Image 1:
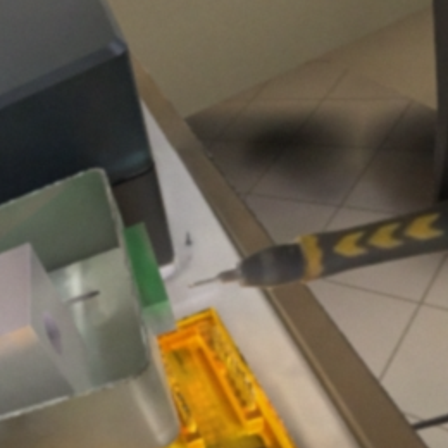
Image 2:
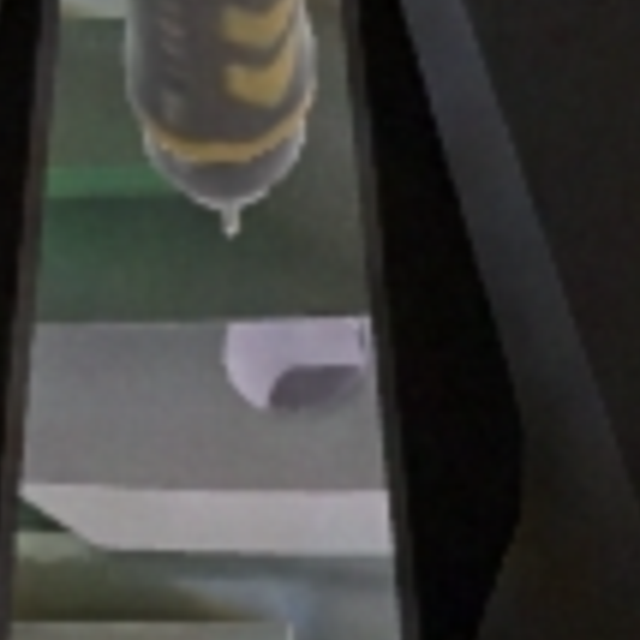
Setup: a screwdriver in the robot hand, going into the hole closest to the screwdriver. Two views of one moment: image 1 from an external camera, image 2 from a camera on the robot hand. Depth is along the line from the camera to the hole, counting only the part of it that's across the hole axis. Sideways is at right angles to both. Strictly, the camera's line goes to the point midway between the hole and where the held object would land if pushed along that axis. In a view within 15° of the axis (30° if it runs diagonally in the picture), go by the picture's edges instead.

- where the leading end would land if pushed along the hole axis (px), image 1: (54, 334)
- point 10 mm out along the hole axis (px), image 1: (79, 324)
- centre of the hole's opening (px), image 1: (53, 333)
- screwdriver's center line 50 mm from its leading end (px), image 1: (347, 250)
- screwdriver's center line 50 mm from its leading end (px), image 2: (217, 1)
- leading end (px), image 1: (188, 286)
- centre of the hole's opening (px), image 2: (295, 348)
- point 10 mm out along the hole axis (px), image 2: (284, 329)
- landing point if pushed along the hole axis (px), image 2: (292, 346)
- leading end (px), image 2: (230, 228)
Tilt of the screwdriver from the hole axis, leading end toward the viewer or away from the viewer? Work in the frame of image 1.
away
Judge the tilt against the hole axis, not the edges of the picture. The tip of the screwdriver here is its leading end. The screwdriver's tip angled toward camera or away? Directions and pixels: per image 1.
away
